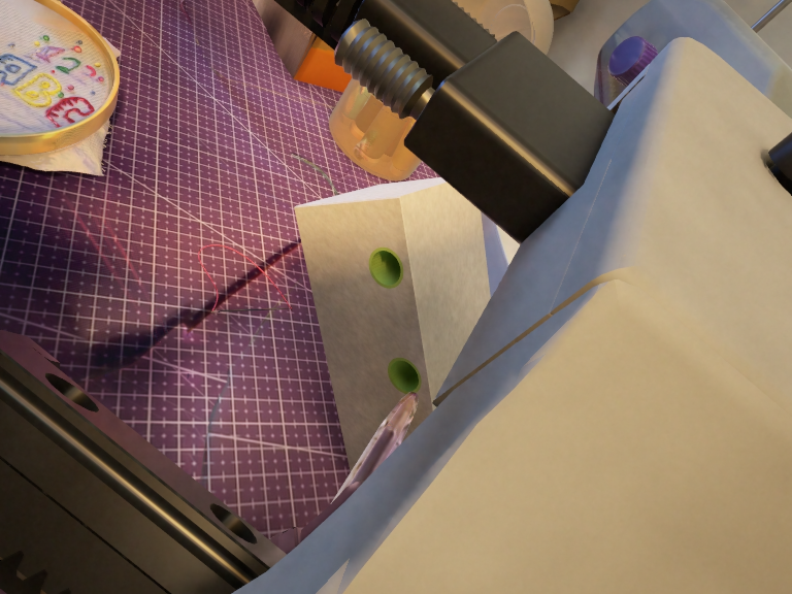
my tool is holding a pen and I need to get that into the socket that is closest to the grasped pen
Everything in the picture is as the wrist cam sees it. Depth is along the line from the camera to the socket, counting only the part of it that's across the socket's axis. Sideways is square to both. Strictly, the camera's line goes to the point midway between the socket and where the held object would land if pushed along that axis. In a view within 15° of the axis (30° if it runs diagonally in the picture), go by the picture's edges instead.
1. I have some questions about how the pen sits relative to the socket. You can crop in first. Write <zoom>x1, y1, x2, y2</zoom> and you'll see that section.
<zoom>320, 310, 480, 470</zoom>
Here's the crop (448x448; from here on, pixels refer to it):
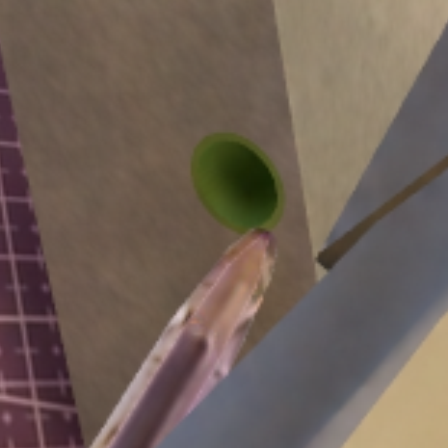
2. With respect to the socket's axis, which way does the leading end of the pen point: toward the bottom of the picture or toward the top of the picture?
up
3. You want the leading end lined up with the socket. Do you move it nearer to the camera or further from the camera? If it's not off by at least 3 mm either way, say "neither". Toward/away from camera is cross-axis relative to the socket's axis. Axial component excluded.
neither
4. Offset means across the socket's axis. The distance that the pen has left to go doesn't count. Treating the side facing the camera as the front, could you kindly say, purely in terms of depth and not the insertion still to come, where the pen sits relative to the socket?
In front of it
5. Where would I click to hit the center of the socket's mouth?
(236, 184)
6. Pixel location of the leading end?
(267, 232)
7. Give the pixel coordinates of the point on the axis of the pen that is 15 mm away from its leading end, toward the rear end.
(211, 325)
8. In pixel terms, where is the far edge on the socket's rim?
(211, 205)
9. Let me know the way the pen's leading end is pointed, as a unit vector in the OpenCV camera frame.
[0.44, -0.56, 0.71]
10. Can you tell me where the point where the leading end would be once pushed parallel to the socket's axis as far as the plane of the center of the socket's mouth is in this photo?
(282, 220)
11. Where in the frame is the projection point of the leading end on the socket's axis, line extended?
(221, 195)
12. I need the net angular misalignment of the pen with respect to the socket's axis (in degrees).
16
